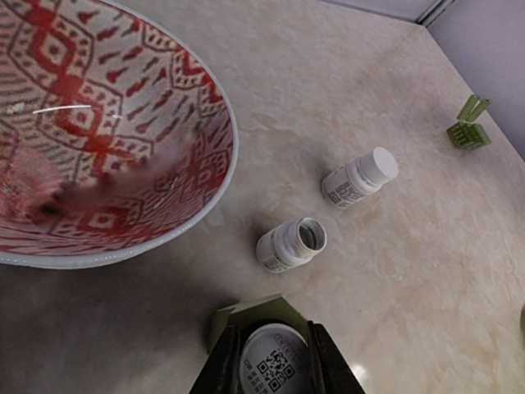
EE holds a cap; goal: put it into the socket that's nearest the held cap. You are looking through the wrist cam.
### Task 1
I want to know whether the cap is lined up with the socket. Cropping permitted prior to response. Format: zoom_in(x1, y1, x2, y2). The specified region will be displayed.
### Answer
zoom_in(200, 244, 350, 394)
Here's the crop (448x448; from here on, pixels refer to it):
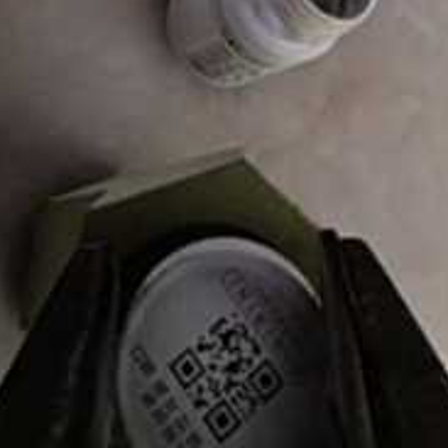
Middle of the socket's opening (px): x=209, y=343
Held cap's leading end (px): x=227, y=354
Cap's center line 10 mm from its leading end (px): x=226, y=371
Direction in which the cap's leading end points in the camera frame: [0.06, 0.37, 0.93]
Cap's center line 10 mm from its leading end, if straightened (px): x=228, y=381
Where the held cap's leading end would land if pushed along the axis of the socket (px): x=226, y=345

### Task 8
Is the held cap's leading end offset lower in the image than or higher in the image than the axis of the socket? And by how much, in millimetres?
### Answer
0 mm

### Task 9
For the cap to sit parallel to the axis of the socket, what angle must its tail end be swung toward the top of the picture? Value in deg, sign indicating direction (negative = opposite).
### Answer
-5

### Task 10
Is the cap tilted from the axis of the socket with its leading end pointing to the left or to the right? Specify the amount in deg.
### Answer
Right, 1°

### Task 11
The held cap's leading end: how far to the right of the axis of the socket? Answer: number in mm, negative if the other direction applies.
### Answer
2

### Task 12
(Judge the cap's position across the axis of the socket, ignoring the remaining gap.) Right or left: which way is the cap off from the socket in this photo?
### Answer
It's off to the right.
